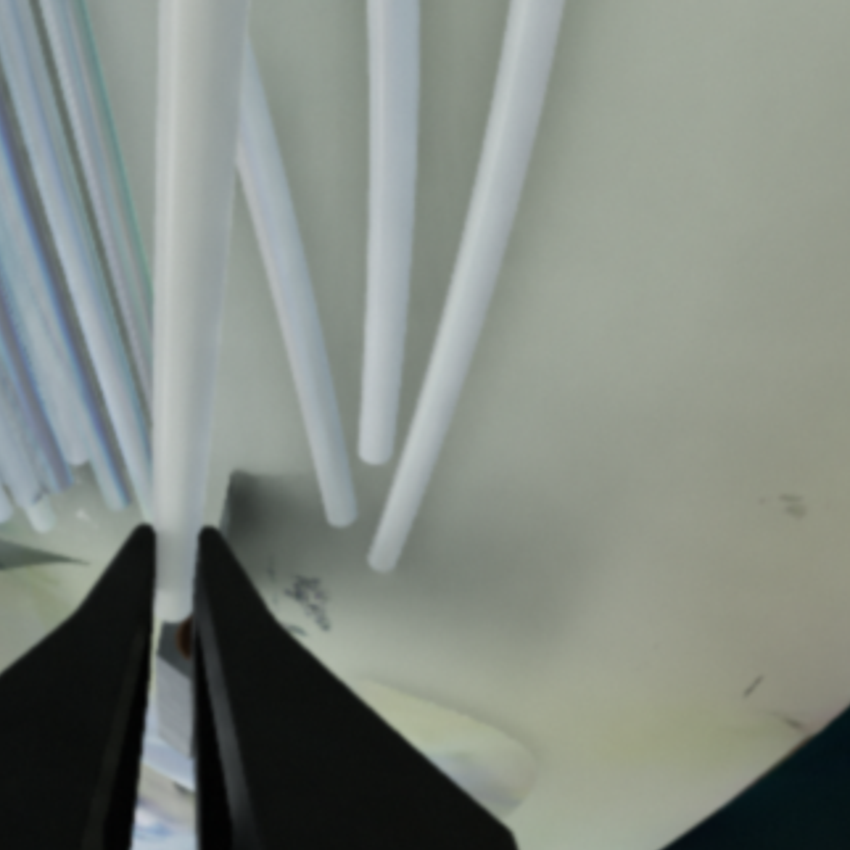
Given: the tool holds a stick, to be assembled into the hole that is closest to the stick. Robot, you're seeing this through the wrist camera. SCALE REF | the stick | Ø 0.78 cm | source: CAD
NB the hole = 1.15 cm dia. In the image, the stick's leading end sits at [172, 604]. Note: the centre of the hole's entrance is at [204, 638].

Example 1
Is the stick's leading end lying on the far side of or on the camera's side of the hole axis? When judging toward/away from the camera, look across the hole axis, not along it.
camera's side

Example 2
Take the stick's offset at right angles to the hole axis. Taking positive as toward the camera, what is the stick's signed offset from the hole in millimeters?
+5.9 mm

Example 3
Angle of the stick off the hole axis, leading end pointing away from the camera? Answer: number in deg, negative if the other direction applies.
0.1

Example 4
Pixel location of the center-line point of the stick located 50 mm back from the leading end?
[182, 424]

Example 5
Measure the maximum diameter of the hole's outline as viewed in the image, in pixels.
53 px

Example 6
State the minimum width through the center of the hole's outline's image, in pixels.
46 px

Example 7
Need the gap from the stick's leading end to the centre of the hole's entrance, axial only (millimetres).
26.2 mm

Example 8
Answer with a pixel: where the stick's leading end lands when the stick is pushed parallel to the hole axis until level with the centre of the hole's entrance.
[171, 660]

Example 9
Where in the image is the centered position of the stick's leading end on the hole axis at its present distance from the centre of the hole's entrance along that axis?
[210, 580]
